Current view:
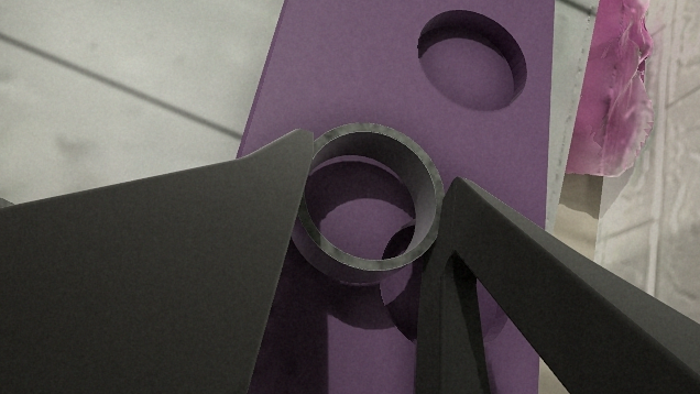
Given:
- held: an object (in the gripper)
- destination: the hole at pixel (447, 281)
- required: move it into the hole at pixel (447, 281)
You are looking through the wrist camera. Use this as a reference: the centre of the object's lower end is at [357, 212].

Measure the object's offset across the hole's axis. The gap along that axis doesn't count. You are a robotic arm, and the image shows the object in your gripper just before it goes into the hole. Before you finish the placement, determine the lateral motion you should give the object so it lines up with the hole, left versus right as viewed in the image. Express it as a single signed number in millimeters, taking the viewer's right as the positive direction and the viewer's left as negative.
+19.2 mm
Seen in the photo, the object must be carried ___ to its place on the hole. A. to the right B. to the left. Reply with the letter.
A
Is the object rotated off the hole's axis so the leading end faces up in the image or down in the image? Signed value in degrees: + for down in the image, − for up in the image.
0
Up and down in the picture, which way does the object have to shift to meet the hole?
Down
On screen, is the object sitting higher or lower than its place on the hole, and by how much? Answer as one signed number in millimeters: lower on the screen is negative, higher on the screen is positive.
+11.8 mm
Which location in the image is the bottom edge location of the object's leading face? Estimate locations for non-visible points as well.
[356, 283]
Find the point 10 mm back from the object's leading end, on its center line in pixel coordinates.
[370, 194]
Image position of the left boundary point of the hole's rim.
[379, 277]
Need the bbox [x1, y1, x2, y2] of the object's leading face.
[285, 147, 423, 283]
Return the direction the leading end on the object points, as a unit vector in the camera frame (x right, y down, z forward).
[-0.25, 0.37, 0.89]
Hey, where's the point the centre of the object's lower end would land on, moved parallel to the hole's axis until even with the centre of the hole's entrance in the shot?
[353, 216]
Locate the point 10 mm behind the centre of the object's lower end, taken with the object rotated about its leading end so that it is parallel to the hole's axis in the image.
[370, 194]
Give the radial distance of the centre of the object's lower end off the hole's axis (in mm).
22.5
